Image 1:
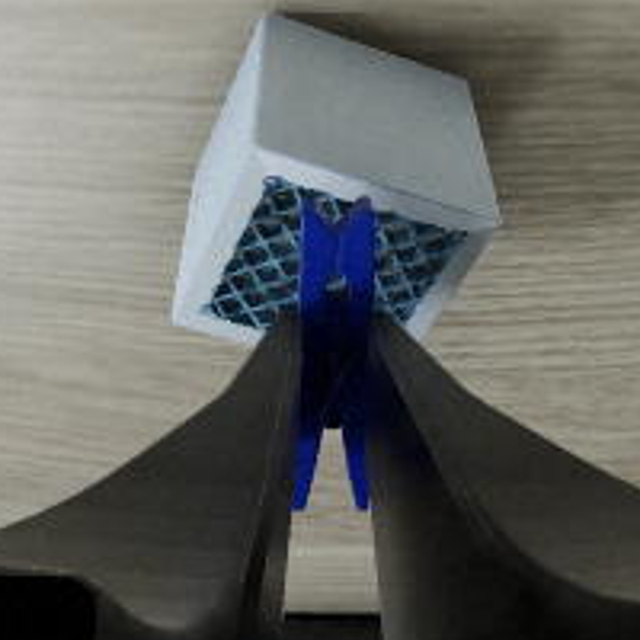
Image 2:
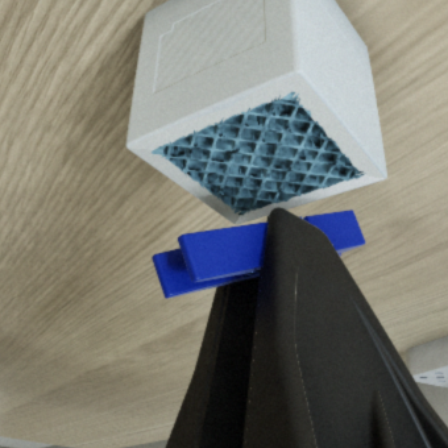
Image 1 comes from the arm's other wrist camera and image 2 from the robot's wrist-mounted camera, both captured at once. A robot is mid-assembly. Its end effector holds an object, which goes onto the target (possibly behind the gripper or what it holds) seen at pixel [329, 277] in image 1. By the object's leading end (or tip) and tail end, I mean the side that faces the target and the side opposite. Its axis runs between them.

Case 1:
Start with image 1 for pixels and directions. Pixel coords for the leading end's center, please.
[330, 348]
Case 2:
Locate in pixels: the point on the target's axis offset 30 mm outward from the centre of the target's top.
[331, 437]
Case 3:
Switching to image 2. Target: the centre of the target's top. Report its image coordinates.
[262, 162]
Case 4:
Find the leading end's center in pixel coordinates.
[264, 227]
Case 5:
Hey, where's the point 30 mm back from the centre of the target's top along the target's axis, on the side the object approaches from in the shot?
[263, 304]
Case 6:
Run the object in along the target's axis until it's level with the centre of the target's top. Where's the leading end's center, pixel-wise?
[263, 162]
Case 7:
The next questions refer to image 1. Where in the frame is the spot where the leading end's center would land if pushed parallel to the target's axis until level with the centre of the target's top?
[329, 276]
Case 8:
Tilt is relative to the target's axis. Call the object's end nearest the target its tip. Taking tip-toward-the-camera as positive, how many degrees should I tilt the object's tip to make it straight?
25 degrees
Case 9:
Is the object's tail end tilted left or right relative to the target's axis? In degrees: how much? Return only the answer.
right, 1 degree
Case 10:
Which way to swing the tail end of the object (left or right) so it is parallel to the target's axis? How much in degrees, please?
left, 1 degree
